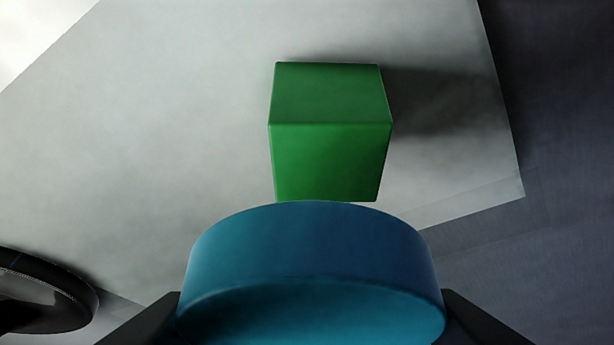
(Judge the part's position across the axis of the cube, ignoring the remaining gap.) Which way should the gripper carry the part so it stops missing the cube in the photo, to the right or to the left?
It should carry it to the right.

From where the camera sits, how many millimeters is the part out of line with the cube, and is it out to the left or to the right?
4.7 mm, to the left

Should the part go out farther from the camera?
No
